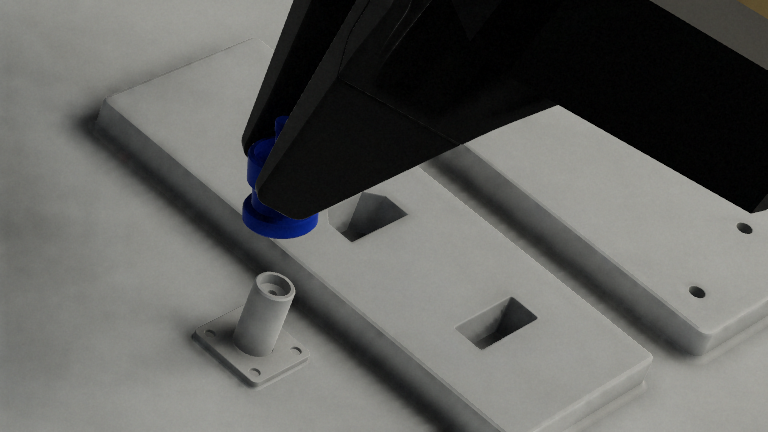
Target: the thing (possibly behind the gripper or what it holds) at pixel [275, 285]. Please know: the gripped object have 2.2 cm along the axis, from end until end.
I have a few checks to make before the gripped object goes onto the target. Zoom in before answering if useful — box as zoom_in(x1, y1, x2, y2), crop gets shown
zoom_in(150, 0, 460, 310)
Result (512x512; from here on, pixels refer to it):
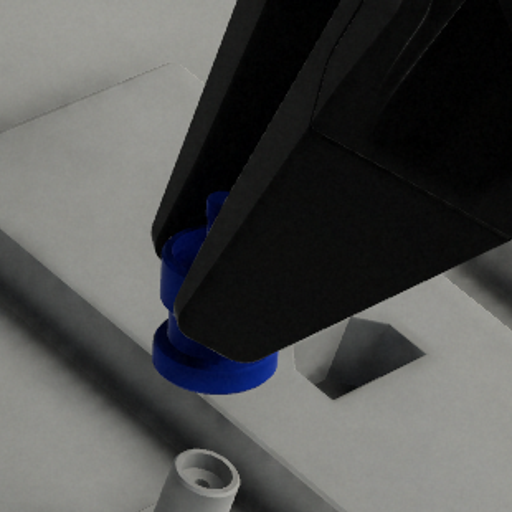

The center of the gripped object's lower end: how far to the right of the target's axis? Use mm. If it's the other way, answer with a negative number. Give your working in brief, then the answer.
Leading end at (214, 363), target at (207, 471)
Gap along the axis ≈ 14.4 mm
Pushed straight on, it lands at (179, 455)
Its miss has a component of 31.7 px left
Scale that way ≈ 8.55 px/mm
Offset = 31.7 / 8.55 = 3.7 mm
Answer: -3.7

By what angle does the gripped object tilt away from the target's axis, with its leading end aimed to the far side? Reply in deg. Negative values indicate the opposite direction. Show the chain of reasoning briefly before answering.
If it were straight, the gripped object would be seen about 54° from end-on
It's seen about 58° from end-on
Its tail end leans 58 - 54 = 4° to the far side, so its leading end points to the near side
Answer: -4

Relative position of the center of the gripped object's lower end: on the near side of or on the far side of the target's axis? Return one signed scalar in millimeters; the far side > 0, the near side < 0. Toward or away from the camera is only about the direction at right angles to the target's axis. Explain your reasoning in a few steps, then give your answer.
Leading end at (214, 363), target at (207, 471)
Gap along the axis ≈ 14.4 mm
Pushed straight on, it lands at (179, 455)
Its miss has a component of 4.5 px to the far side
Scale that way ≈ 5.22 px/mm
Offset = 4.5 / 5.22 = 0.9 mm
Answer: 0.9

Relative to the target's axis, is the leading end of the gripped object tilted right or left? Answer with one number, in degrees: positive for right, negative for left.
16

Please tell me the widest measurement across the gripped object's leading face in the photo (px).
126

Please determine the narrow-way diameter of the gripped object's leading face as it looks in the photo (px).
66

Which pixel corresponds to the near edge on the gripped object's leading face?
(201, 395)

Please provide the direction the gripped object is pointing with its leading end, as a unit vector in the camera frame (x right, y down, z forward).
[-0.06, 0.85, 0.52]

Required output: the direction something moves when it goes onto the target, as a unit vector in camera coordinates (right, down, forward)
[-0.31, 0.75, 0.58]

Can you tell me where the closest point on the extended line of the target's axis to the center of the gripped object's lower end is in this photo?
(243, 379)
